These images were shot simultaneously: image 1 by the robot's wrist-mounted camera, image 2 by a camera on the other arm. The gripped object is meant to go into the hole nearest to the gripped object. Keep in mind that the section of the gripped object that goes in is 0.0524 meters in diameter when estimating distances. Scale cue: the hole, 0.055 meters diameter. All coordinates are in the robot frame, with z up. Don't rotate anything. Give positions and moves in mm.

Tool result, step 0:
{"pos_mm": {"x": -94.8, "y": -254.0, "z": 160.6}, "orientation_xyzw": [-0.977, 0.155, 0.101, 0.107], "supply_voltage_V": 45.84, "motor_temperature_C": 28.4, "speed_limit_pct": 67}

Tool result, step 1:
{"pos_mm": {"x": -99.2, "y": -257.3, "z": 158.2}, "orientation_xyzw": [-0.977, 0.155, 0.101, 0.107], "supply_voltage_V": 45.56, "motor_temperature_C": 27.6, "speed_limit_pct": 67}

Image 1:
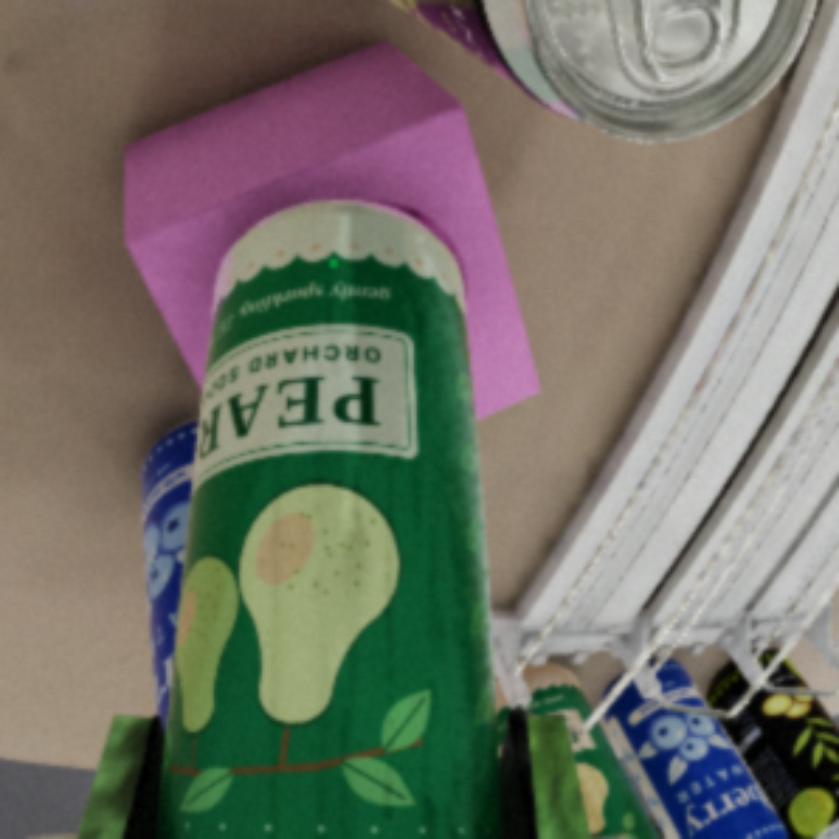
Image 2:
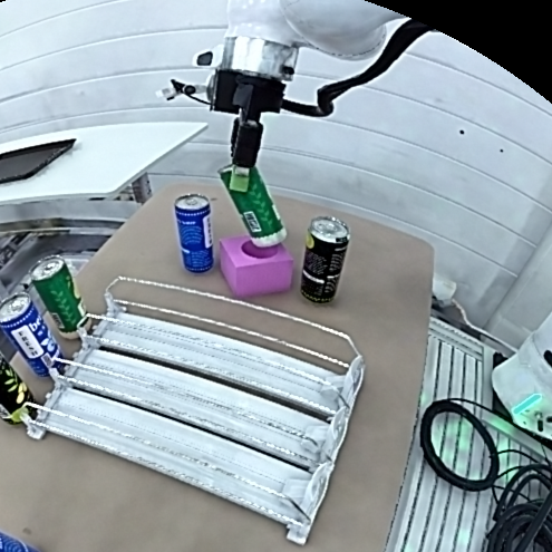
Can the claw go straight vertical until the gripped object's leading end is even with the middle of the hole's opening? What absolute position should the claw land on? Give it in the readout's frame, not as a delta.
{"x": -99.2, "y": -257.3, "z": 146.2}

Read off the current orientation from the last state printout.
[-0.977, 0.155, 0.101, 0.107]

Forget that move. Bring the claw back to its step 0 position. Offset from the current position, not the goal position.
{"x": 4.4, "y": 3.3, "z": 2.4}
